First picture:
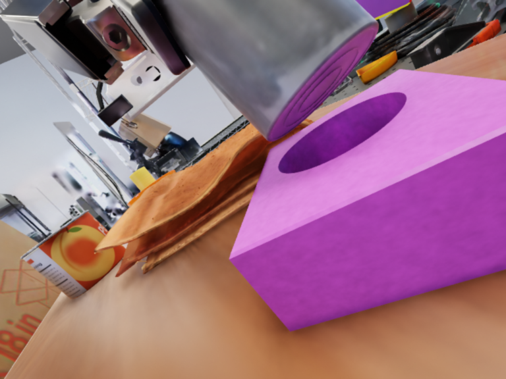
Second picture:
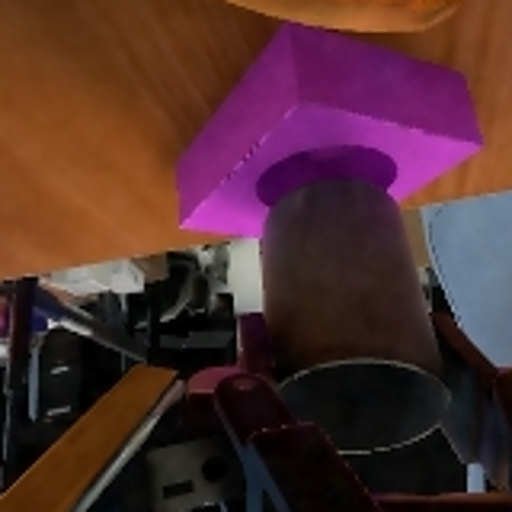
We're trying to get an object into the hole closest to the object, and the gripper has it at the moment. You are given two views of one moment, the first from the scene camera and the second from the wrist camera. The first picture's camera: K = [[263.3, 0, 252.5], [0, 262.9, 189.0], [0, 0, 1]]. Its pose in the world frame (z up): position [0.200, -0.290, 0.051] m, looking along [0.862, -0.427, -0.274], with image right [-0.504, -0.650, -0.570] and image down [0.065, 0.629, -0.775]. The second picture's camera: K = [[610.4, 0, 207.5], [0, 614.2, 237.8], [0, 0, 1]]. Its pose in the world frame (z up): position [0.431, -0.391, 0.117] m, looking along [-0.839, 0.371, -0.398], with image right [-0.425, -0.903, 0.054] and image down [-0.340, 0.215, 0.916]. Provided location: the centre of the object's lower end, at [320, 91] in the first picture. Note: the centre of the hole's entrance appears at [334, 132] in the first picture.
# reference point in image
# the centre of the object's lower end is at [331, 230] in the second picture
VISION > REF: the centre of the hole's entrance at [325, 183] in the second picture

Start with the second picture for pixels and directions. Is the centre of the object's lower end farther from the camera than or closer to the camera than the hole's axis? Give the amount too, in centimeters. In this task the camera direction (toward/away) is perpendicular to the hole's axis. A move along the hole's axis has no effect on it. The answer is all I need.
farther, 0.41 cm

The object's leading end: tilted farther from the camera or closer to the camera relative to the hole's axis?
farther

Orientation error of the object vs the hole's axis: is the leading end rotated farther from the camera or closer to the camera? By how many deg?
farther, 22°

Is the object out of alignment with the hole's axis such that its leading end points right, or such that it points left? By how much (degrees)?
right, 1°

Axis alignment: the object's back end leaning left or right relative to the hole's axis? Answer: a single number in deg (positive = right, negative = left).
-1

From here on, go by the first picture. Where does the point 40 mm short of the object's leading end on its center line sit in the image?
[232, 3]

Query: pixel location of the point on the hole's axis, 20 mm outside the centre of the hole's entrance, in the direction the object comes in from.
[303, 79]

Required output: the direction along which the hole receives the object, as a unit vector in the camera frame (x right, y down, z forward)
[0.57, 0.77, 0.27]

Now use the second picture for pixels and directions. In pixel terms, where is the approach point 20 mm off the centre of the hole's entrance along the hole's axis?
[334, 242]

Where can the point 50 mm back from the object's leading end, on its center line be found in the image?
[350, 369]

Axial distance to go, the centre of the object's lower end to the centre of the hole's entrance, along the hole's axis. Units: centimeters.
1.43 cm

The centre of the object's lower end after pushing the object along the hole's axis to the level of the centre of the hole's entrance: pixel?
[325, 189]

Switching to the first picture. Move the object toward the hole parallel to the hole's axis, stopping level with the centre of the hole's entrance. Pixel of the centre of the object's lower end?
[342, 131]

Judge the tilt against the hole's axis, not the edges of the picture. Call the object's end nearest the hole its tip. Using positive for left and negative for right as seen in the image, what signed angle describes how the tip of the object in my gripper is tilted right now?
-14°

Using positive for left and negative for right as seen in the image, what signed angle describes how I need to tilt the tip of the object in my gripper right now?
14°
